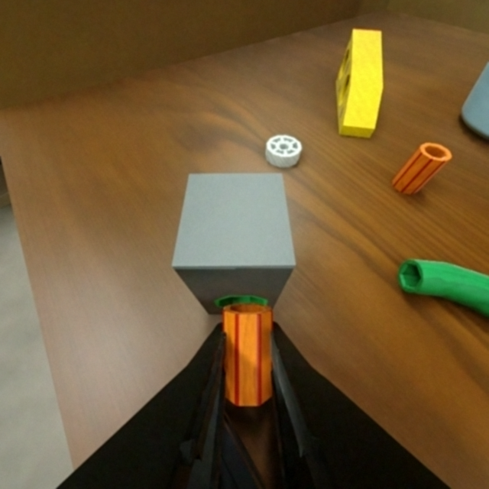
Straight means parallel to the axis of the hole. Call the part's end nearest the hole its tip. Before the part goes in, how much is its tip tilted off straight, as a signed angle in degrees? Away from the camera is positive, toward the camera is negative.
-26°

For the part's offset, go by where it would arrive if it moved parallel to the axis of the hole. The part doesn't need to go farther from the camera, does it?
Yes, it does.

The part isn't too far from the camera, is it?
No, it isn't.

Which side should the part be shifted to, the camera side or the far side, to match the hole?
The far side, 10.7 mm.

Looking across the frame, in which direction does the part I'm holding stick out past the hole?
To the right.

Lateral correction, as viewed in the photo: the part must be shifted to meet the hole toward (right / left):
Left
